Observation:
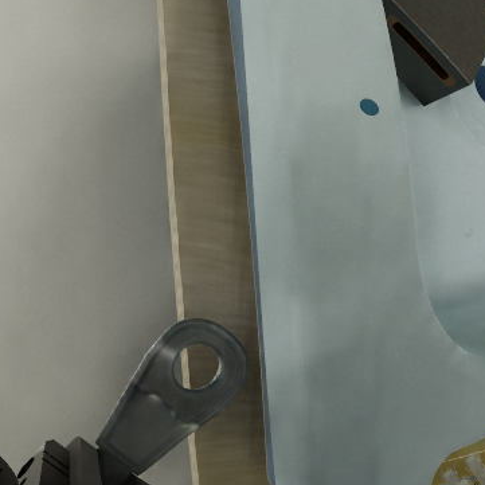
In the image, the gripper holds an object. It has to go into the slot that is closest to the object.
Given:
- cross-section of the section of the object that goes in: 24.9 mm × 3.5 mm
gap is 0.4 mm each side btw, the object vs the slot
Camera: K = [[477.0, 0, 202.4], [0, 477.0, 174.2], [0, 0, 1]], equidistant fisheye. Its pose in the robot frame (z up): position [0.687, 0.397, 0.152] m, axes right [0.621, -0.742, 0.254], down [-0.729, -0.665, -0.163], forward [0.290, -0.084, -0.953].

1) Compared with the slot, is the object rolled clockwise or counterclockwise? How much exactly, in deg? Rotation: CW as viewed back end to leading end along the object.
Counterclockwise, 9.3°
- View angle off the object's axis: 81.5°

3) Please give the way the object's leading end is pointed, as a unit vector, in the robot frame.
[1.00, -0.03, -0.07]

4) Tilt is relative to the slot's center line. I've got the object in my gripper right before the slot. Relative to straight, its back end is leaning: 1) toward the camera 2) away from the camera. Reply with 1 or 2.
1

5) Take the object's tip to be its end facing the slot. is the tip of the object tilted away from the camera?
yes
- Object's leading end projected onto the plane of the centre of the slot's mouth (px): x=415, y=65

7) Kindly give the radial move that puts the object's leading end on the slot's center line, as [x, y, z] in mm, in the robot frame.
[0.0, 3.3, 7.0]
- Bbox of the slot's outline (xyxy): [390, 20, 450, 81]
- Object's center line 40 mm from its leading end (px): x=128, y=449

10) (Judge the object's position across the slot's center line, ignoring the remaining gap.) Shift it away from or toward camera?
Toward

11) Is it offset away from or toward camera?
Away
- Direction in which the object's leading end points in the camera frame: [0.62, -0.69, 0.36]
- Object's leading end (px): x=228, y=331
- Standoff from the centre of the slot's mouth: 106.0 mm
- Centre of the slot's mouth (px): x=421, y=51

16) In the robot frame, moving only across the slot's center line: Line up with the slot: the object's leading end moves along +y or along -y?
+y
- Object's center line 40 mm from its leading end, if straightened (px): x=130, y=448
